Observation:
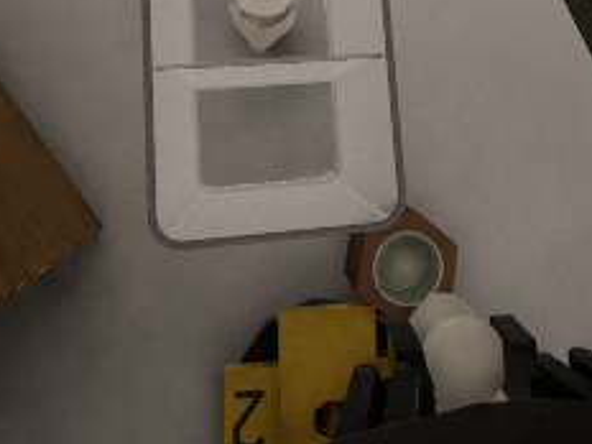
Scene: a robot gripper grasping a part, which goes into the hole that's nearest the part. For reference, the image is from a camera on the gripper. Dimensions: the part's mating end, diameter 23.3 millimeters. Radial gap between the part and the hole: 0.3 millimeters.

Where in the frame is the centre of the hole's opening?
(408, 268)
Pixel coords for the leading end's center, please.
(442, 329)
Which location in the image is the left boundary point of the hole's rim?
(375, 269)
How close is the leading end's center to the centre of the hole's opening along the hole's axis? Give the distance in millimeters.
Can't tell exactly at this size: roughly 0 to 21 mm. A closer look would help.
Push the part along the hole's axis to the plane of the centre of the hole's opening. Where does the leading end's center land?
(426, 312)
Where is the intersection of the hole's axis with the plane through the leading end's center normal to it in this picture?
(421, 281)
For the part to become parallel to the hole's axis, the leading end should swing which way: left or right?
Left
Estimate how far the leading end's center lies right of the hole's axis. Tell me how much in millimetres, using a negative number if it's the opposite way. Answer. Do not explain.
7
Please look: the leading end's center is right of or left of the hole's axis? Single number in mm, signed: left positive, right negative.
-7
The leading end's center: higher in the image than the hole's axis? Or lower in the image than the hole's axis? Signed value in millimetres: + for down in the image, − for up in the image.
16
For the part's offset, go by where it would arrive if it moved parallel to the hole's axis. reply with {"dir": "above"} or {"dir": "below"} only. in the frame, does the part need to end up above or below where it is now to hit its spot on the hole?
{"dir": "above"}
